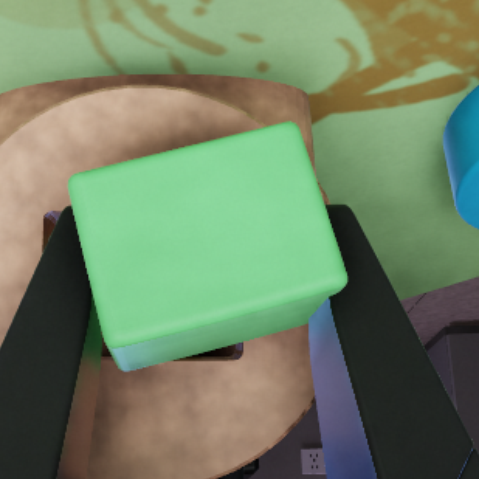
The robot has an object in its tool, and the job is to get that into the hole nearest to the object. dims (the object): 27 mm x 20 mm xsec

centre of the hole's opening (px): (141, 286)
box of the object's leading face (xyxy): [84, 186, 315, 374]
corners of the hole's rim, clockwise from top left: (43, 210), (242, 211), (243, 360), (40, 358)
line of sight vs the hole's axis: 3 degrees
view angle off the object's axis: 12 degrees
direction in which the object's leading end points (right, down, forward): [-0.01, 0.44, 0.90]

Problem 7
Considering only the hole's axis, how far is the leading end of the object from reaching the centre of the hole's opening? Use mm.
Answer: Can't tell exactly from nearly end-on: roughly 0 to 4 mm. A side view would help.
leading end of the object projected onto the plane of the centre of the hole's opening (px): (198, 279)

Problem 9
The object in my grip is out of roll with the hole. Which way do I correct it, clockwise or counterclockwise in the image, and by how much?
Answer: Clockwise, by 15°.

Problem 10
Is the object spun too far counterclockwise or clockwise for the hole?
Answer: Counterclockwise

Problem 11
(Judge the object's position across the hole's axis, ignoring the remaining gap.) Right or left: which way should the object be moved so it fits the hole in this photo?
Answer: left

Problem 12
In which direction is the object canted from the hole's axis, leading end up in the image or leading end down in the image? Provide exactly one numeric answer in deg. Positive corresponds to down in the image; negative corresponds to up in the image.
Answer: 8

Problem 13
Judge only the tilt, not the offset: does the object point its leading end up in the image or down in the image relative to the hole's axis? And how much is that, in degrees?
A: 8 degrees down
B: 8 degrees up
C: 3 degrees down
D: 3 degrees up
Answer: A

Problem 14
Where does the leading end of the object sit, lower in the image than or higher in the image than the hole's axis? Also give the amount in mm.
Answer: 0.9 mm higher

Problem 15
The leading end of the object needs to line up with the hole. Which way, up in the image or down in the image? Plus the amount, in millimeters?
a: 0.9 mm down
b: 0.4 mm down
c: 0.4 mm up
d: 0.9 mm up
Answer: a

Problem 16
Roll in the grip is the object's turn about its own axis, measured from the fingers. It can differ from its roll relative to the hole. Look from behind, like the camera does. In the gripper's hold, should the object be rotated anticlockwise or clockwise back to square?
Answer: It should be rotated clockwise by 14 degrees.

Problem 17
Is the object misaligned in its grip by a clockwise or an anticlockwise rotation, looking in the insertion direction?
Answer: Anticlockwise
